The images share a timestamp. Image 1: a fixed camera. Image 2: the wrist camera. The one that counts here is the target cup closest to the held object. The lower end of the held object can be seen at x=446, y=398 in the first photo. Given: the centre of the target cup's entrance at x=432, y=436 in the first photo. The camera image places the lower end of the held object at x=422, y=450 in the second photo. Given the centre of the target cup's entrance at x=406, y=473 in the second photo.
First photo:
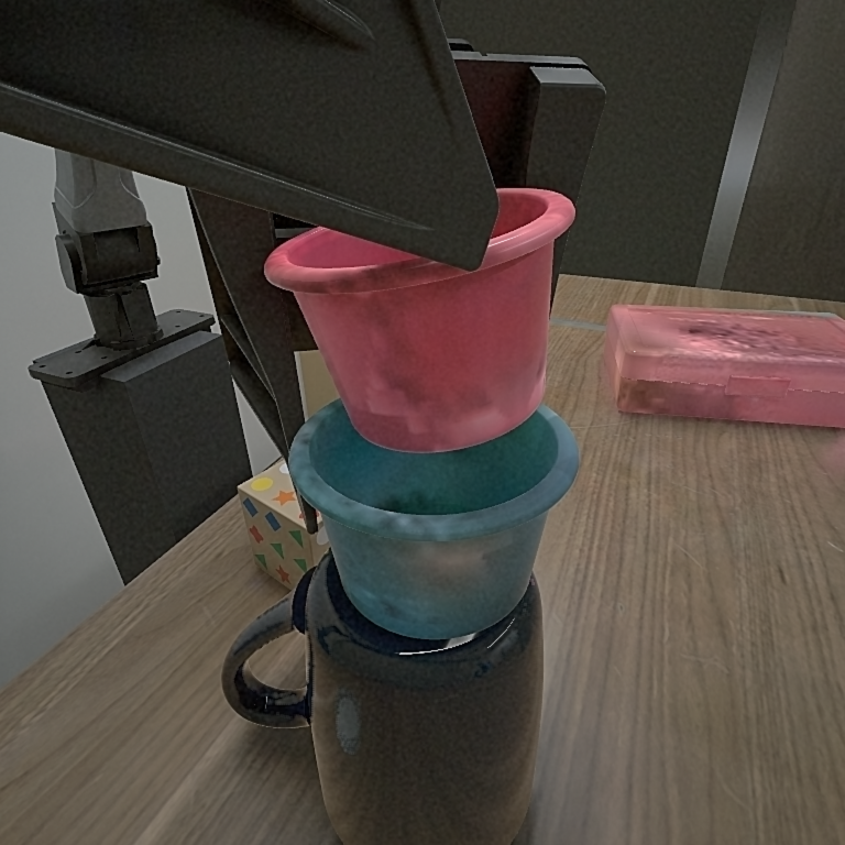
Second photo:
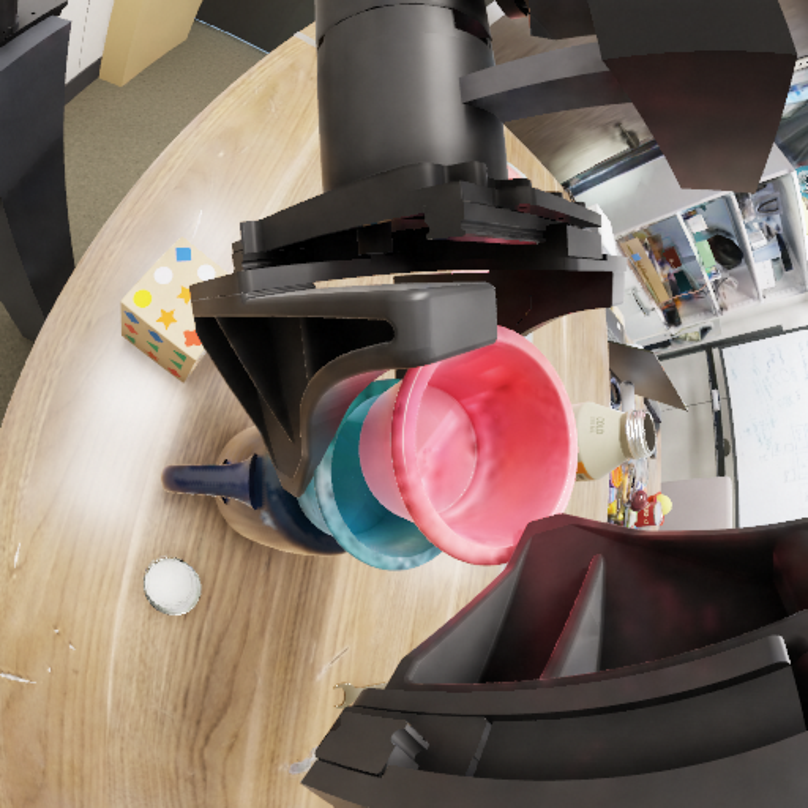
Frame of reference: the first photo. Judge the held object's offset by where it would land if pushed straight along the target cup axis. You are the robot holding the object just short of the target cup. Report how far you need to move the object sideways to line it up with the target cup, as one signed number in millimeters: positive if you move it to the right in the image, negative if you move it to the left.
-3.6 mm

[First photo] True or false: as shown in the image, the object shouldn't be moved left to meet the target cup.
False

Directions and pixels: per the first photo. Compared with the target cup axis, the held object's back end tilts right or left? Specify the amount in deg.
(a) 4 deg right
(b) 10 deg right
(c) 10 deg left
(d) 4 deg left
c

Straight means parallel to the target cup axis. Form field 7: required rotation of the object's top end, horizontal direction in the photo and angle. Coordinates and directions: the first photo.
Right, 10°

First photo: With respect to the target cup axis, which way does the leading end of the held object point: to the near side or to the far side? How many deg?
far side, 1 deg

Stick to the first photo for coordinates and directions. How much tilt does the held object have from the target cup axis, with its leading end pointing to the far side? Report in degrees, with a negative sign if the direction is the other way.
1

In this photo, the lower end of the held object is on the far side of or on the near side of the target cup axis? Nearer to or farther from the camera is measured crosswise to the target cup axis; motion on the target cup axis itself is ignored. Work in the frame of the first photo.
far side

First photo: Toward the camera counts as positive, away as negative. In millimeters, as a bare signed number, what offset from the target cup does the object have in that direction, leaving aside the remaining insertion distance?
-8.3
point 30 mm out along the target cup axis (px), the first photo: x=432, y=329
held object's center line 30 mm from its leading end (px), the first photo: x=426, y=292
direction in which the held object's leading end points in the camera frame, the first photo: [0.18, 0.84, 0.51]
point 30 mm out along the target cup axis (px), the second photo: x=462, y=469
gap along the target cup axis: 7.2 mm
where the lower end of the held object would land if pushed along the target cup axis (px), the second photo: x=410, y=451
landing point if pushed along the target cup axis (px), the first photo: x=445, y=420
